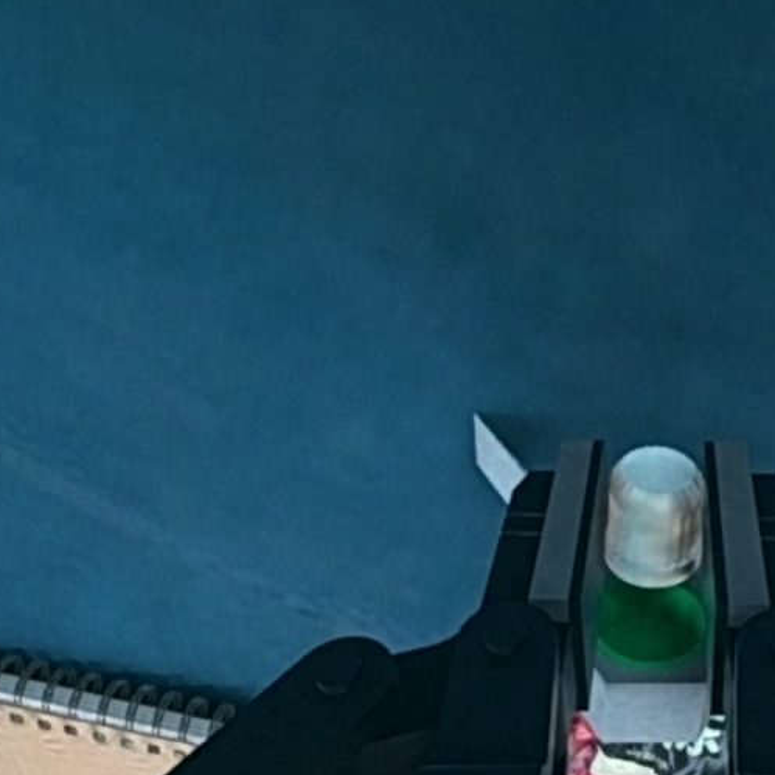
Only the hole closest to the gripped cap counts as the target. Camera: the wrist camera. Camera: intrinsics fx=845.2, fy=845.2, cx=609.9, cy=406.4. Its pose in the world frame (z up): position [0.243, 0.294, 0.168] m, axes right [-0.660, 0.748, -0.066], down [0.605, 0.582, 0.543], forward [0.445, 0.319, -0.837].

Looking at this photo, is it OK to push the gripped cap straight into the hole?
No. Shift the gripped cap 2.1 mm away from the camera. Then push it straight in.
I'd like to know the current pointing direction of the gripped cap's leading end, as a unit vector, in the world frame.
[0.76, 0.65, -0.02]
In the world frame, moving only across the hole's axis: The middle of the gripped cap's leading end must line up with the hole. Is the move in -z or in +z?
-z
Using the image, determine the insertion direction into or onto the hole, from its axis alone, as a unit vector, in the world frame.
[0.78, 0.63, 0.00]
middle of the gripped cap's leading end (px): [653, 553]
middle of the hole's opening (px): [649, 618]
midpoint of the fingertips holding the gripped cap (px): [653, 511]
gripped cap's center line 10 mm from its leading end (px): [656, 507]
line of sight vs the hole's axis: 43°
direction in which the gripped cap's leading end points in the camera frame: [-0.02, 0.83, 0.56]
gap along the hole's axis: 17.6 mm
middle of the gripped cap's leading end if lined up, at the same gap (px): [656, 544]
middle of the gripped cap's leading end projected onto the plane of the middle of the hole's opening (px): [646, 626]
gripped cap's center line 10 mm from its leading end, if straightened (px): [657, 506]
